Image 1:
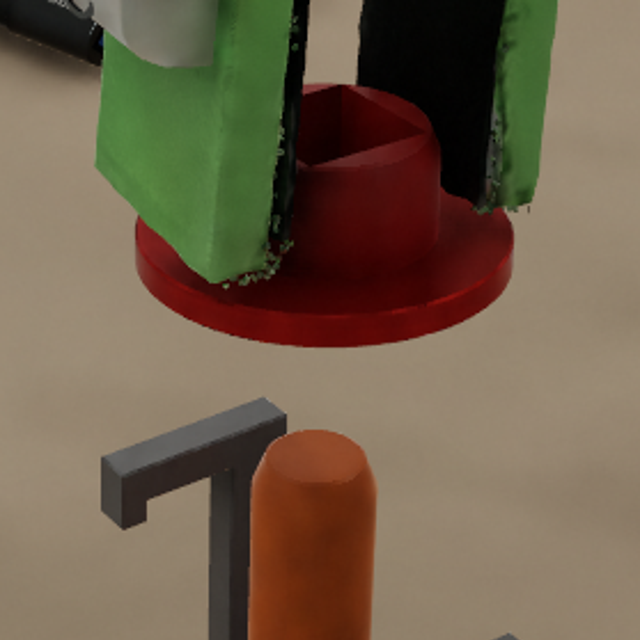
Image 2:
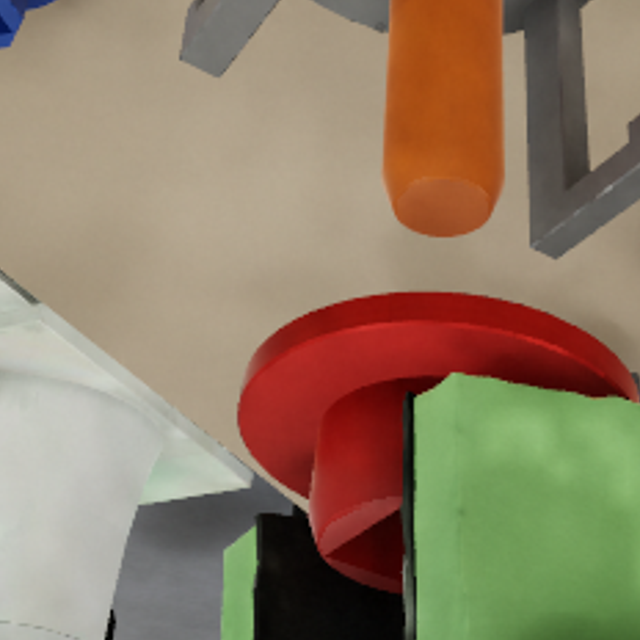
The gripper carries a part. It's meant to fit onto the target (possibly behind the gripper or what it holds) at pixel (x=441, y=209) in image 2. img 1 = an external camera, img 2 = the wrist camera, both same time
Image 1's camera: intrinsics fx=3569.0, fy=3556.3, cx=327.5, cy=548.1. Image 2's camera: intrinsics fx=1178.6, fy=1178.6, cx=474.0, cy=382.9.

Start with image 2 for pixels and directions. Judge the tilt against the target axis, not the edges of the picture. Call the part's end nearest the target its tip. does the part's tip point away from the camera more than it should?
yes
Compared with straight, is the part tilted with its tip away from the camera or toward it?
It's tilted with its tip away from the camera.
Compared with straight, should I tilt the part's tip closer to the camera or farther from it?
Closer to the camera.
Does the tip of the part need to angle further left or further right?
Further left
